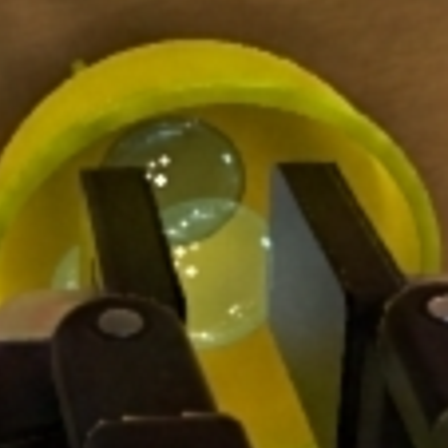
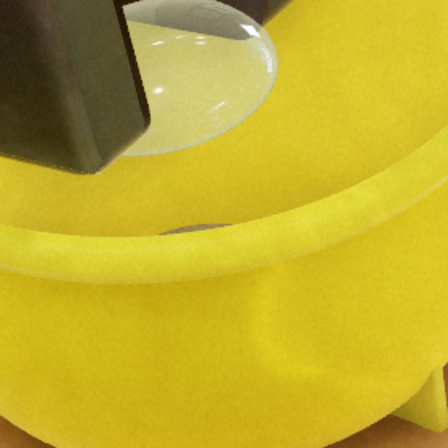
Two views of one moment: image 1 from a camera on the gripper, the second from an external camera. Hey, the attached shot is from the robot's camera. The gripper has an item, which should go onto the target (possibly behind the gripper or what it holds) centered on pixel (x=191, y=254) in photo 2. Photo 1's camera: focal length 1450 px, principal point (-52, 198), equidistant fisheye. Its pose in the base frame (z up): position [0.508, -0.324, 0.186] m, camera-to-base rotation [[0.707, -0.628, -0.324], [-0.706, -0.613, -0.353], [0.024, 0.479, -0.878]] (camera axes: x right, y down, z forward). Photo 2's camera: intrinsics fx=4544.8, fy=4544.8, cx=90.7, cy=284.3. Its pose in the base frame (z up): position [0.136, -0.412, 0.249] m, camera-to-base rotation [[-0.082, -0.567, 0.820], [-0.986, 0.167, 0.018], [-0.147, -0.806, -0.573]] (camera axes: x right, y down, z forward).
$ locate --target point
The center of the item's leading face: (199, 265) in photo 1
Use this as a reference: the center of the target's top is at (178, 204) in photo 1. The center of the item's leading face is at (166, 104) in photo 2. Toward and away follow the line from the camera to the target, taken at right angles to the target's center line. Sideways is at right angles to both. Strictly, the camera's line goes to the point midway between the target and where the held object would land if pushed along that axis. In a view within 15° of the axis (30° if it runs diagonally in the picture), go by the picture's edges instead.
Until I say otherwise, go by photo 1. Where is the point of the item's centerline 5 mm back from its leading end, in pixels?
(206, 284)

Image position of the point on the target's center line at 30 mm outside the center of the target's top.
(219, 329)

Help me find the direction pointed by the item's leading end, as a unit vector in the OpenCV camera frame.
[-0.01, -0.43, 0.90]

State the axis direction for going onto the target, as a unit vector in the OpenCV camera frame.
[-0.02, -0.48, 0.88]

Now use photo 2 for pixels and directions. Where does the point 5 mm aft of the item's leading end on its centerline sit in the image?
(155, 55)

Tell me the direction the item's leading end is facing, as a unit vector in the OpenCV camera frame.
[0.20, 0.82, 0.54]

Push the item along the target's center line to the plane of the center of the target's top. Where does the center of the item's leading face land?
(190, 253)

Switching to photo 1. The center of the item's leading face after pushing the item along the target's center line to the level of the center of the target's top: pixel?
(179, 203)

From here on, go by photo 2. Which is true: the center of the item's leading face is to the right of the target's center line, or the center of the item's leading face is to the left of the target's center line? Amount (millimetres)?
0.0 mm

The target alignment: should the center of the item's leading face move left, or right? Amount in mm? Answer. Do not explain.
0.0 mm

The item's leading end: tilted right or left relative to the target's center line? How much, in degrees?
right, 3°

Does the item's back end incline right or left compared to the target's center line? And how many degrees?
left, 3°

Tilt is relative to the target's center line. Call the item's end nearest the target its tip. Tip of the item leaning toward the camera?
Yes

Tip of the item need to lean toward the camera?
No

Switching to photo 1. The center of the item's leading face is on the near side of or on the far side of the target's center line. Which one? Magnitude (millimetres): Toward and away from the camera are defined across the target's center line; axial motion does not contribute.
near side, 0.1 mm

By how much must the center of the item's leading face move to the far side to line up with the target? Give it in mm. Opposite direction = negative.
0.1
